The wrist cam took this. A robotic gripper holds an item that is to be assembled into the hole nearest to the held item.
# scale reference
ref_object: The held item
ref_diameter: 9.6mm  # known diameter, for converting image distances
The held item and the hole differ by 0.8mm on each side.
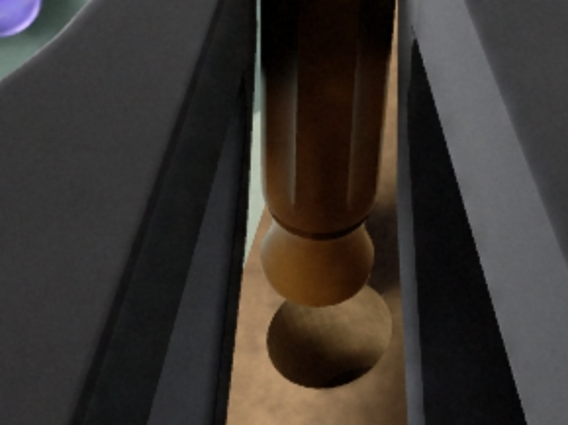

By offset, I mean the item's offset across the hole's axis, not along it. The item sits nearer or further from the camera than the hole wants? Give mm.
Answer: Further, 2.9 mm.

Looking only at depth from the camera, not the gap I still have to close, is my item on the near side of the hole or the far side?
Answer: It's on the far side.

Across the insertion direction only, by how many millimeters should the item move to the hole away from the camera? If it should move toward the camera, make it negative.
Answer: -2.9 mm

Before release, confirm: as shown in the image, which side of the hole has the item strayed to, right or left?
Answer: Right

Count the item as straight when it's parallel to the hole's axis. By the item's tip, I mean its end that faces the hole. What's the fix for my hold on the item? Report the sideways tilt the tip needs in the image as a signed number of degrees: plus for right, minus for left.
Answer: 13.6°

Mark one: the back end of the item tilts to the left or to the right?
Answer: right

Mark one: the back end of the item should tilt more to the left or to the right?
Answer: left

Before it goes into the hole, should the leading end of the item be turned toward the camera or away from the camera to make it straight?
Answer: toward

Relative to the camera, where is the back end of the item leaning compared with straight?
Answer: Toward the camera

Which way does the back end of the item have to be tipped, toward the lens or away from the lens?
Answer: Away from the lens
